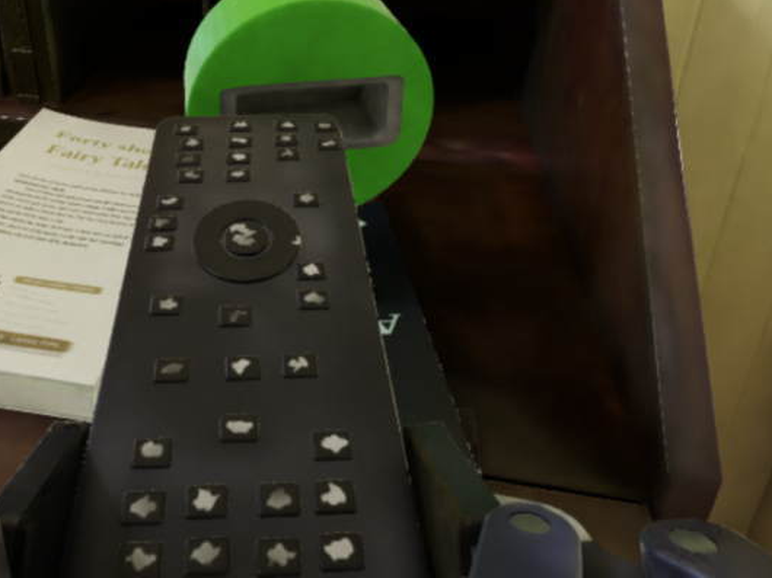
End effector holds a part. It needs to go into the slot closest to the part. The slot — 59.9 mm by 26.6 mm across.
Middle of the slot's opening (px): (313, 117)
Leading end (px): (248, 141)
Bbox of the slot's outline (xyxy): [235, 81, 389, 153]
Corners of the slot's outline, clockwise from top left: (235, 93), (389, 81), (385, 140), (237, 153)
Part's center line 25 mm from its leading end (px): (248, 194)
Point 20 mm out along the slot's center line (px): (324, 145)
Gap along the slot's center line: 34 mm
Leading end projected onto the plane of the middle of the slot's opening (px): (239, 92)

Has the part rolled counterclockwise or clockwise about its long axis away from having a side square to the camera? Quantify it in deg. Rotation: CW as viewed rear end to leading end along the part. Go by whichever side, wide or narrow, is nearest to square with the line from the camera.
2 deg counterclockwise

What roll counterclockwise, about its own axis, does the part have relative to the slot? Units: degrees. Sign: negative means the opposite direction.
1

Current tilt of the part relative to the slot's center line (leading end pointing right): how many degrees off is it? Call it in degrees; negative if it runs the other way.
8

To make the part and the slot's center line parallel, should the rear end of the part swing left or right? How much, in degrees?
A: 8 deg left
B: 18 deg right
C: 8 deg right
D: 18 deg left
C

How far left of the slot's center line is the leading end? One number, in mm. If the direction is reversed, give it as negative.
24

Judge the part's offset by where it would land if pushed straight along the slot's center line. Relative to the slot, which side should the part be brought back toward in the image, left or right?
Right

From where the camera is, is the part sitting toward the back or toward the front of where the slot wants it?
front

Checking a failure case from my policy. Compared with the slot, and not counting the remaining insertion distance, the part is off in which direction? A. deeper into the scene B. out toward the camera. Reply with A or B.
B

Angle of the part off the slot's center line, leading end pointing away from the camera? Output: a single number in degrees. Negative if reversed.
-3

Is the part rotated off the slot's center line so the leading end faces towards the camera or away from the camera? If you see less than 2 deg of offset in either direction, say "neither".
Towards
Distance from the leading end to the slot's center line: 32 mm
